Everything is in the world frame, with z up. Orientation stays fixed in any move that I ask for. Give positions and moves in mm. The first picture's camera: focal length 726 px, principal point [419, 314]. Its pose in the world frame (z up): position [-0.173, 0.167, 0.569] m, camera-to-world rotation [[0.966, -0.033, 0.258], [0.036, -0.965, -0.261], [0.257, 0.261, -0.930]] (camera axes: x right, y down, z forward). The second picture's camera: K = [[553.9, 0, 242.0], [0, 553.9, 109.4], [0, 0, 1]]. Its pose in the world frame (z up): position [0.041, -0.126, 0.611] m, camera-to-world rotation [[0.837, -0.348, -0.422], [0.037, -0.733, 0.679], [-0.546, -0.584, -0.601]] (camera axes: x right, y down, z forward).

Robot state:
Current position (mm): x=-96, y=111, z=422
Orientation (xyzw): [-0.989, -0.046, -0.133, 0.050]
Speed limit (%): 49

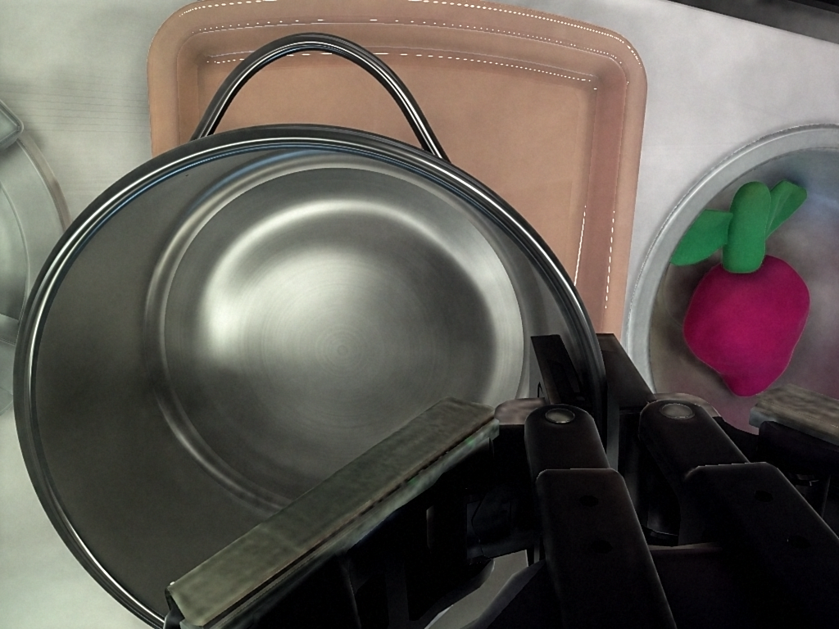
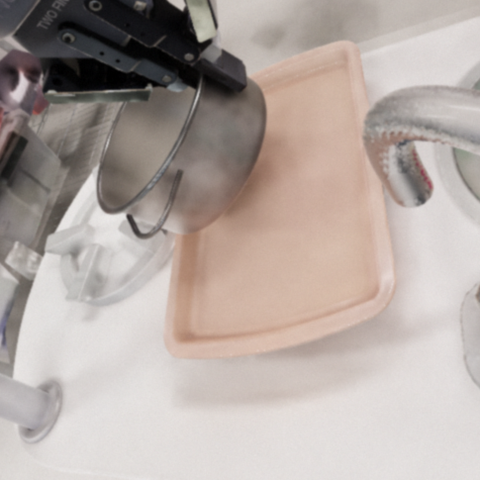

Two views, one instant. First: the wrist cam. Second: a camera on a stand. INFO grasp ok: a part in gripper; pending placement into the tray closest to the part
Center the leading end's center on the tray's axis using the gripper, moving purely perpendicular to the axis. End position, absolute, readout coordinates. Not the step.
x=-70, y=97, z=422
